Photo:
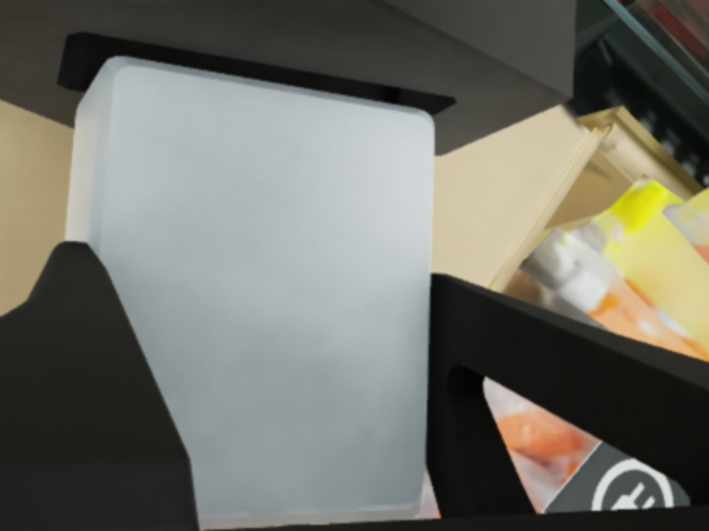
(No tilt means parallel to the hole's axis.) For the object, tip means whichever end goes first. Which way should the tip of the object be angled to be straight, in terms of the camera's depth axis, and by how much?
Toward the camera, 2°
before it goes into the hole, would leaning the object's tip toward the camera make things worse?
no
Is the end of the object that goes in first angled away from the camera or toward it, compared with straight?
away
